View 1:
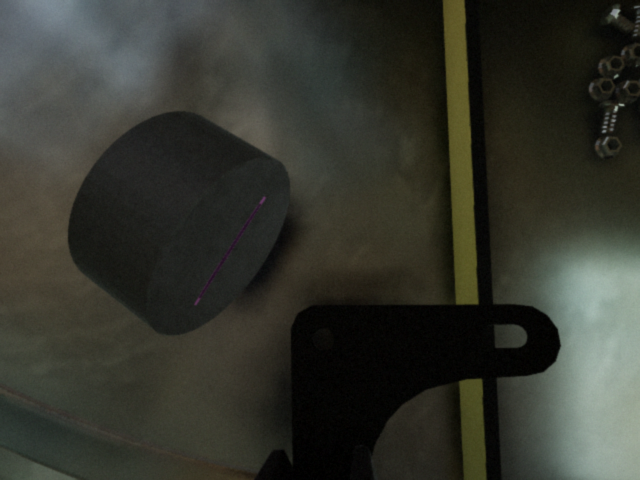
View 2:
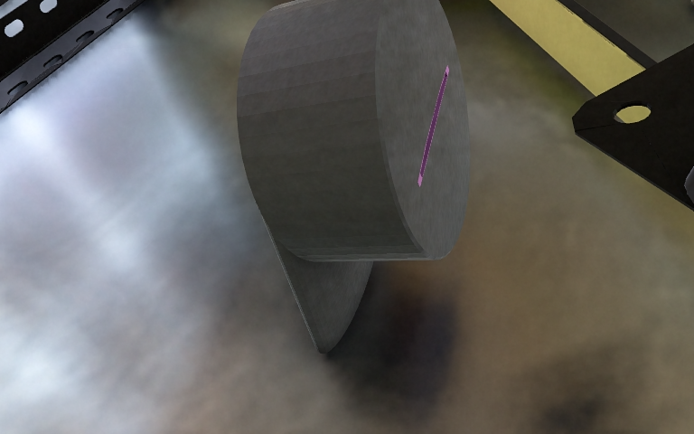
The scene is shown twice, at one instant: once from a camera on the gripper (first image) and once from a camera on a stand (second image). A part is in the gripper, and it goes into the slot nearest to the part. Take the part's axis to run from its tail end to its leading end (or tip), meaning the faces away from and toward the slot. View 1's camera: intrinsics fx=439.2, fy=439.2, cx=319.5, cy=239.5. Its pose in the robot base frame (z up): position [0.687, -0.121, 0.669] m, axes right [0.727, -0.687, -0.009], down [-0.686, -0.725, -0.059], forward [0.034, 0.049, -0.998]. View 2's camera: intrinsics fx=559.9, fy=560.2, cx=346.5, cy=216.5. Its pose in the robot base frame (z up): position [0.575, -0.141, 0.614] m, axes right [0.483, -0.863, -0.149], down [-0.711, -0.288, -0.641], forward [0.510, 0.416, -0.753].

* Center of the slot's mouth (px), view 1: (229, 250)
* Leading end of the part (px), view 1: (298, 313)
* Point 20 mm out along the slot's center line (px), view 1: (278, 283)
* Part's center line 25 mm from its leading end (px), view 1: (356, 373)
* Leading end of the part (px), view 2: (571, 118)
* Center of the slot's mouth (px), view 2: (434, 119)
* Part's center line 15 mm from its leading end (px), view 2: (652, 112)
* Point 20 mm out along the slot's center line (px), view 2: (521, 107)
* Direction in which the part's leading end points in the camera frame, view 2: [-0.80, -0.03, 0.60]
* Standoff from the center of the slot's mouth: 30.2 mm
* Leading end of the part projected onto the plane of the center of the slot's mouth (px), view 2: (432, 135)
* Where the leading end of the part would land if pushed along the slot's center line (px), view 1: (223, 262)
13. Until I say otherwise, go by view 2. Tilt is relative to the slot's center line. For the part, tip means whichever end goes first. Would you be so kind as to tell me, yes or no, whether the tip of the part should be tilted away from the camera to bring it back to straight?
No
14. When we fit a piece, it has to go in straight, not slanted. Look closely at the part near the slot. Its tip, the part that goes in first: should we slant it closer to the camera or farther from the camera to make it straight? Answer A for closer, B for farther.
A
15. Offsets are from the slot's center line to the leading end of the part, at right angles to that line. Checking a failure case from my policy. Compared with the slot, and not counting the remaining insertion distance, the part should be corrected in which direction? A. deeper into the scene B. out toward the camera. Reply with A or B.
A
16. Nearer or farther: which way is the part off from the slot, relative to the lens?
Nearer
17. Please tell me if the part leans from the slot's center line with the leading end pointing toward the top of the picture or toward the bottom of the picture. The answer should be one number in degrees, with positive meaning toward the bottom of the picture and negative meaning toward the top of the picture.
-2.5
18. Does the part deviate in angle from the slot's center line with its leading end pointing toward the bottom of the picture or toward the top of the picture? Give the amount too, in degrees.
Up, 2.5°
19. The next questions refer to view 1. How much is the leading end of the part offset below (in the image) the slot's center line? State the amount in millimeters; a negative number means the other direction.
4.2
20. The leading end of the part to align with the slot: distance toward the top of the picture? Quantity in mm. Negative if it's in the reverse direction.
4.2
